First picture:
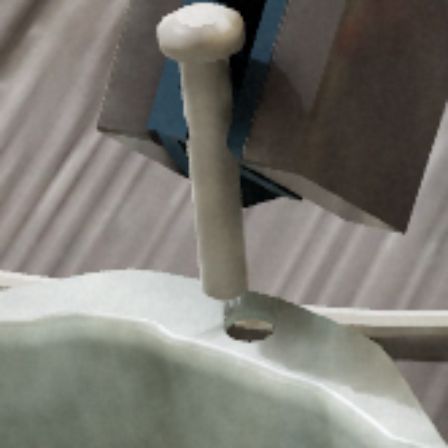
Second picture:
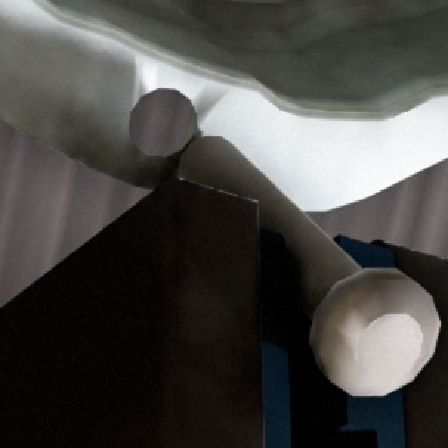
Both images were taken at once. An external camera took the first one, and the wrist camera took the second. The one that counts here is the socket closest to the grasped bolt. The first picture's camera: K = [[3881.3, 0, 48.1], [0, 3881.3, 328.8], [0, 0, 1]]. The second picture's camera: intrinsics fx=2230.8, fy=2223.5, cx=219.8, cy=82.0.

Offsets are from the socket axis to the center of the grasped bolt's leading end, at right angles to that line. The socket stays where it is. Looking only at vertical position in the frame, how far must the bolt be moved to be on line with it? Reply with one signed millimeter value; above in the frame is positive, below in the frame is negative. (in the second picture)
+2.4 mm
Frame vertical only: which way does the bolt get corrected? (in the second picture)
Toward the top
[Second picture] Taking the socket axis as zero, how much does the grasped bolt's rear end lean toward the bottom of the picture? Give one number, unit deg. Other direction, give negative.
6.8
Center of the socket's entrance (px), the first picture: (250, 325)
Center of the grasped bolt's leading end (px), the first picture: (225, 292)
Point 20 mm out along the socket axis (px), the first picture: (239, 141)
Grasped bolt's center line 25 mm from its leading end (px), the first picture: (202, 40)
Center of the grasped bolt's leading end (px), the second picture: (204, 160)
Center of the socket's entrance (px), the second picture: (162, 122)
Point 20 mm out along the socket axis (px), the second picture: (271, 209)
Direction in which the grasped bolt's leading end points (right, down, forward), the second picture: [-0.37, -0.34, 0.86]
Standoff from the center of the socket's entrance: 1.7 mm
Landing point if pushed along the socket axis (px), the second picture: (196, 154)
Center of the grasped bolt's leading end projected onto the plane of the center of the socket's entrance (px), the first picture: (226, 307)
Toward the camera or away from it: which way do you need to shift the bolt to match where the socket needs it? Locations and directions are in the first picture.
Toward
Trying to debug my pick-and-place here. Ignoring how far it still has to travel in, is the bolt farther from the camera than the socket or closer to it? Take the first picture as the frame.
Farther
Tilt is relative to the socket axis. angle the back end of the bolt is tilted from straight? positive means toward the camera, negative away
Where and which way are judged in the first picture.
-7.2°
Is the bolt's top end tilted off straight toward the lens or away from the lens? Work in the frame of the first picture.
Away from the lens, 7.2 degrees.
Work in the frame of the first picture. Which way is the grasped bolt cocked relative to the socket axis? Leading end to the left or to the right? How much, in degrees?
Right, 1.4 degrees
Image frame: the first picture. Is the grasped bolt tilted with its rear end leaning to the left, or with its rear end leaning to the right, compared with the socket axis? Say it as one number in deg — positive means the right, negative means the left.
-1.4
